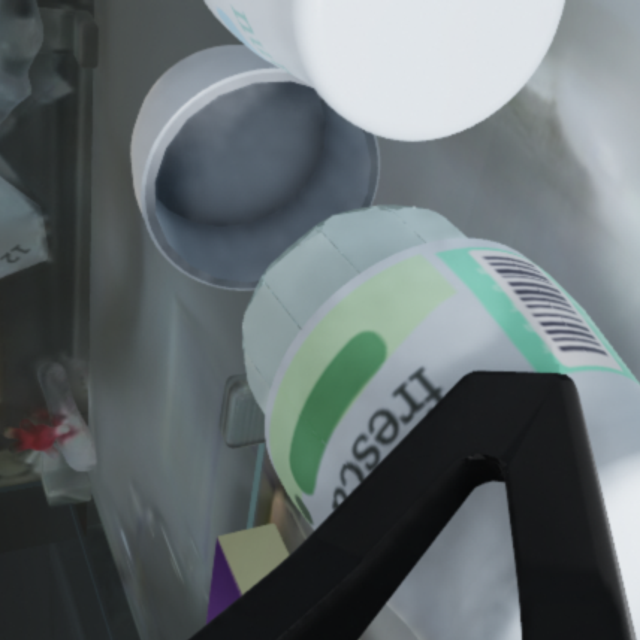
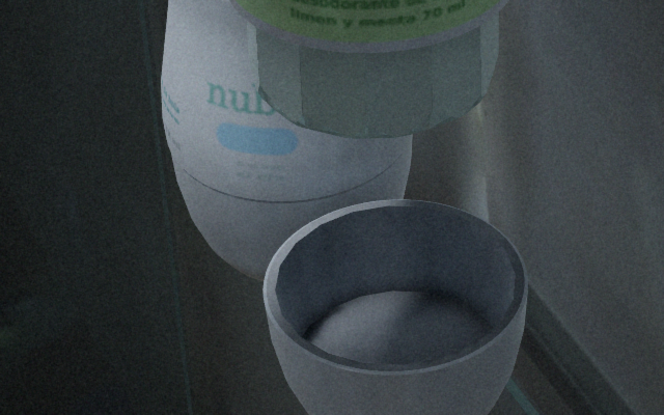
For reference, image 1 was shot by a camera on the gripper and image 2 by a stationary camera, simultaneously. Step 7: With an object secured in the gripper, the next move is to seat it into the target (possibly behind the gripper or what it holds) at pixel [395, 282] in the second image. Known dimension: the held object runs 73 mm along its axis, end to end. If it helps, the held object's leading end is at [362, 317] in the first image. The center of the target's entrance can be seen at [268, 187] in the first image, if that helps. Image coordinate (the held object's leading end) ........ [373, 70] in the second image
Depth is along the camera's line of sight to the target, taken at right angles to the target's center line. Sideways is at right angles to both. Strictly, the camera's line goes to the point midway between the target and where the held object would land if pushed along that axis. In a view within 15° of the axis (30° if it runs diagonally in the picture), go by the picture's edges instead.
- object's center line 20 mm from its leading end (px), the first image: [416, 379]
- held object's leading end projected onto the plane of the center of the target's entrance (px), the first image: [262, 179]
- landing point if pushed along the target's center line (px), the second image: [384, 279]
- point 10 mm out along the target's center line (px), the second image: [393, 244]
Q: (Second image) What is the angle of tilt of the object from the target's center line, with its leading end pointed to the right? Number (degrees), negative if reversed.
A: -1
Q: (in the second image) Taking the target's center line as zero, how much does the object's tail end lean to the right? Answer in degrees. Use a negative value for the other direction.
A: 1
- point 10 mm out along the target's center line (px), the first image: [284, 210]
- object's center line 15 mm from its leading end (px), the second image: [371, 2]
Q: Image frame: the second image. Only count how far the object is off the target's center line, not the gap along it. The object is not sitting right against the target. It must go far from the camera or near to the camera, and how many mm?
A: Near to the camera, by 1.2 mm.
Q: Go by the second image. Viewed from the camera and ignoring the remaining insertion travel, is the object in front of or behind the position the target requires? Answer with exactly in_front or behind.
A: behind
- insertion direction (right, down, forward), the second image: [0.05, 0.77, 0.64]
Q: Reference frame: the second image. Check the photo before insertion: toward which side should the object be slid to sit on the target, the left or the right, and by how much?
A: The right, 2.1 mm
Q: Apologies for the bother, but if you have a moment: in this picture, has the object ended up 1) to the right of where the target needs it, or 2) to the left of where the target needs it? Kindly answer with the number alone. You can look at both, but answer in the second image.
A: 2
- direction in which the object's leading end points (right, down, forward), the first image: [-0.53, -0.55, 0.65]
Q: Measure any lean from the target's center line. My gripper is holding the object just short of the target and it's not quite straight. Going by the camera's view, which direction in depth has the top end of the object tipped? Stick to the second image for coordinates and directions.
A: Away from the camera
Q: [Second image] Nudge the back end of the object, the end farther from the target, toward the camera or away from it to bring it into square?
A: Toward the camera
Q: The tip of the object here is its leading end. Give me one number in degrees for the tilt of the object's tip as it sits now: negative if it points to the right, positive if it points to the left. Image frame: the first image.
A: +4°
